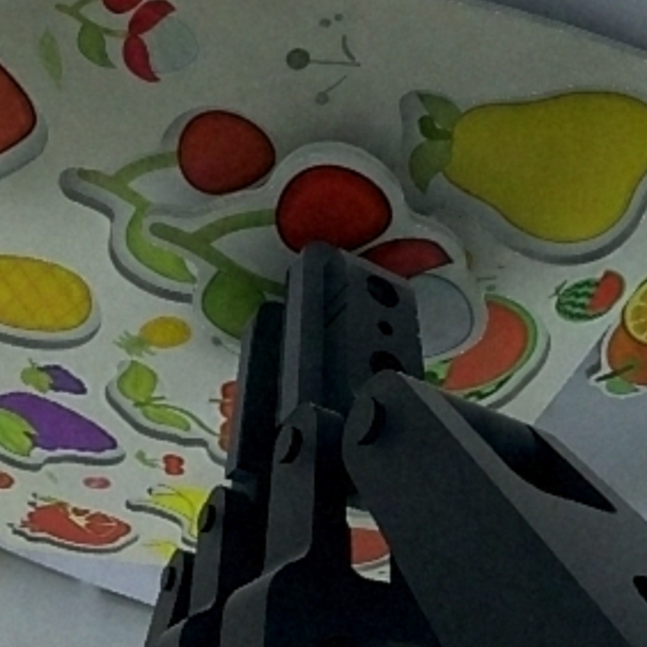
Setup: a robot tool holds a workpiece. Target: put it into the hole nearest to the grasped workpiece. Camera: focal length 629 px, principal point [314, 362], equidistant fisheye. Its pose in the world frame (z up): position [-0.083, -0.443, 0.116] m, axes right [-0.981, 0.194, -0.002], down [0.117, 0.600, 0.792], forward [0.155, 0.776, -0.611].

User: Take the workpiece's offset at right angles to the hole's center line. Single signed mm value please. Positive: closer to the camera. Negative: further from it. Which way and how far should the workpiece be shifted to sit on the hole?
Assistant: -4.1

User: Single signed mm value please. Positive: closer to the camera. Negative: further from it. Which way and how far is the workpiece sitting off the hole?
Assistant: 4.1
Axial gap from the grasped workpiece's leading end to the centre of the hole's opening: 15.8 mm
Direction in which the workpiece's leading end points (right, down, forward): [-0.01, -0.80, 0.60]

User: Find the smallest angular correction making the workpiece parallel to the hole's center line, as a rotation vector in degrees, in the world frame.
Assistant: [1, 0, 0]

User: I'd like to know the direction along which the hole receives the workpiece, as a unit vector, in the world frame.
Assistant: [0.00, 0.00, -1.00]

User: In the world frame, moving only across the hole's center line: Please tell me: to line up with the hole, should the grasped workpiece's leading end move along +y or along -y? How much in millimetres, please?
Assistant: 2.4 mm -y
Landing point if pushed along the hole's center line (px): [325, 229]
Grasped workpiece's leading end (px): [325, 279]
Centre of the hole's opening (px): [227, 236]
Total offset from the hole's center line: 22.4 mm
